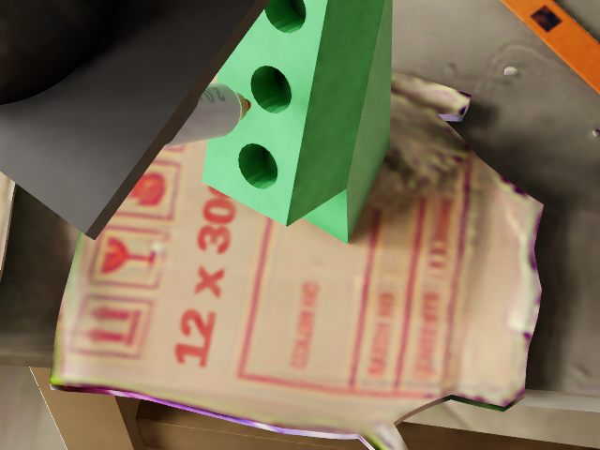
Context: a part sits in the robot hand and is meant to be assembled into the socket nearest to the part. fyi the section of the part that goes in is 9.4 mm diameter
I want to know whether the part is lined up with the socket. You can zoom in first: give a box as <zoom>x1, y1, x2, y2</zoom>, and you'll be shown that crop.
<zoom>180, 40, 320, 180</zoom>
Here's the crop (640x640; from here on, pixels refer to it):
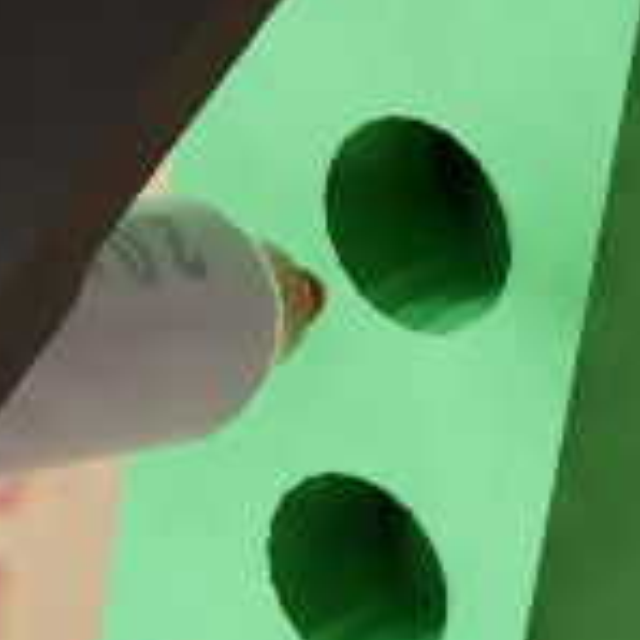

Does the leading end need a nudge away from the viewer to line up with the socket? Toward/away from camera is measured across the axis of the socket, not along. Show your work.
Leading end at x=314, y=294, socket at x=416, y=226
Gap along the axis ≈ 10.0 mm
Pushed straight in, it lands at x=404, y=246
Its miss has a component of 20.4 px away from the viewer
Scale that way ≈ 11.39 px/mm
Offset = 20.4 / 11.39 = 1.8 mm
Final answer: No

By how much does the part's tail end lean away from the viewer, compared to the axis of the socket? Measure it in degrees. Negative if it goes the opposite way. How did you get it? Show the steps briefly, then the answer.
Leading end at x=314, y=294
20 mm back along its center line: x=162, y=318
If it were straight, that would be at x=126, y=394
The difference has a component of 57.4 px toward the viewer
At about 11.52 px/mm, that's 57.4 / 11.52 = 5.0 mm
Its tail end leans asin(5.0 / 20) = 14° that way, so its leading end points away from the viewer
Final answer: -14

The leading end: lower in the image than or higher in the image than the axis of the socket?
Lower
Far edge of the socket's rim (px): x=340, y=266
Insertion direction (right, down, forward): [0.57, -0.37, 0.73]
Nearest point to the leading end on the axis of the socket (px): x=326, y=274
